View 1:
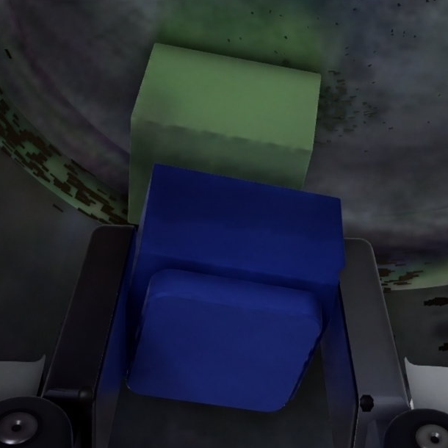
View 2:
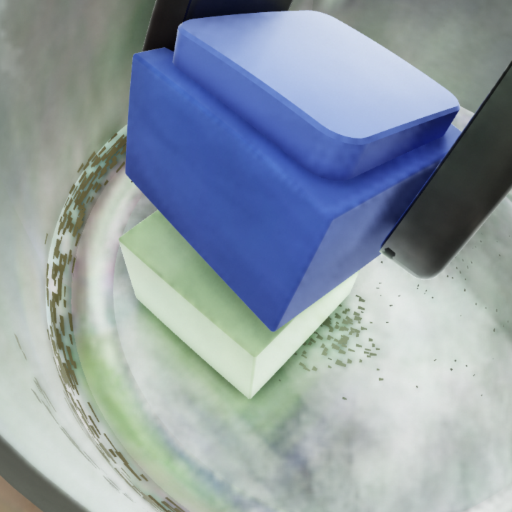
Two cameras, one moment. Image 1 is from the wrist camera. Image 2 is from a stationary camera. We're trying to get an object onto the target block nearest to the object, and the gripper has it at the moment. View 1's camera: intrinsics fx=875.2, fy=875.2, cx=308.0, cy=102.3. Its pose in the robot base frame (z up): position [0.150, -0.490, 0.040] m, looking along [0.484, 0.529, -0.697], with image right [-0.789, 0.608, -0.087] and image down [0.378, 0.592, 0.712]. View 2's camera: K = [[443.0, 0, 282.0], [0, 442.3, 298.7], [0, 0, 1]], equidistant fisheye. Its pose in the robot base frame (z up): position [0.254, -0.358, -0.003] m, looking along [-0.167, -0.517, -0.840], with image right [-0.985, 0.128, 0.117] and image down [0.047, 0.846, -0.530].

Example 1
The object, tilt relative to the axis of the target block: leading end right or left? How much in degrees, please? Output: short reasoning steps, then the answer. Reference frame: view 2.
Leading end at (275, 201)
20 mm back along its center line: (319, 82)
If it were straight, that would be at (294, 81)
The difference has a component of 25.7 px right
At about 8.65 px/mm, that's 25.7 / 8.65 = 3.0 mm
Its rear end leans asin(3.0 / 20) = 9° that way, so its leading end points left
Answer: left, 9 deg

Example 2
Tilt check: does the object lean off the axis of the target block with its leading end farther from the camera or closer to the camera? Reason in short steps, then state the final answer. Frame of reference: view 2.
If it were straight, the object would be seen about 45° from end-on
It's seen about 49° from end-on
Its rear end leans 49 - 45 = 4° farther from the camera, so its leading end points closer to the camera
Answer: closer

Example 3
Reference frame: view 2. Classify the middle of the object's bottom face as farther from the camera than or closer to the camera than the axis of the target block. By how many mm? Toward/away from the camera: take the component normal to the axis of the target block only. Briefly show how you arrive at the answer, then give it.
View 2: leading end at (275, 201), target block at (248, 234)
View 1: leading end at (228, 242), target block at (213, 189)
Let g be the gap along the axis, d the offset away from view 2's camera, and s the offset to the right in view 2
s ≈ 3.6 mm
In view 2 it looks 5.2 mm out along the axis: 0.65 g + 0.76 d - 0.03 s = 5.2
In view 1 it looks 8.5 mm out along the axis: 0.79 g - 0.48 d - 0.38 s = 8.5
Solving: g = 11.0 mm, d = -2.4 mm
Answer: closer, 2.4 mm

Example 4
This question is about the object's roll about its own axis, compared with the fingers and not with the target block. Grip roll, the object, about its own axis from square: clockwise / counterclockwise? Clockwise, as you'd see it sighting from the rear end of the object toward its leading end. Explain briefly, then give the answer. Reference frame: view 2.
Across its leading end, its midline runs from (209, 142) to (354, 274)
Square in the fingers, that would run from (197, 147) to (364, 265)
So it's rolled about 10° clockwise
Answer: clockwise

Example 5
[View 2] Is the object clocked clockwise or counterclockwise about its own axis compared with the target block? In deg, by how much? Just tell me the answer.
clockwise, 6 deg

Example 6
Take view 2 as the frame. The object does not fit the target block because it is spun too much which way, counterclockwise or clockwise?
clockwise
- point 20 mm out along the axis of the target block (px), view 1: (194, 283)
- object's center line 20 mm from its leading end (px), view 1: (222, 338)
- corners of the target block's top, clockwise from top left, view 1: (129, 116), (314, 149), (285, 253), (125, 225)
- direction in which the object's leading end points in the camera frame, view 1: [-0.02, -0.63, 0.78]
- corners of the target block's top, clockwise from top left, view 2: (115, 236), (244, 150), (376, 236), (255, 358)
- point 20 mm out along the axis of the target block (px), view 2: (257, 139)
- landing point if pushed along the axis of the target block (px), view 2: (268, 248)
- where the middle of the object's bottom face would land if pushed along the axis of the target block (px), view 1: (237, 193)

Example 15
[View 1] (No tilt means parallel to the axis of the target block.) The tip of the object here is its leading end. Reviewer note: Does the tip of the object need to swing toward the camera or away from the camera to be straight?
The tip needs to swing 8° toward the camera.

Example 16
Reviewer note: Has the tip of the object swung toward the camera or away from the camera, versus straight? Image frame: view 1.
The tip has swung 8° away from the camera.
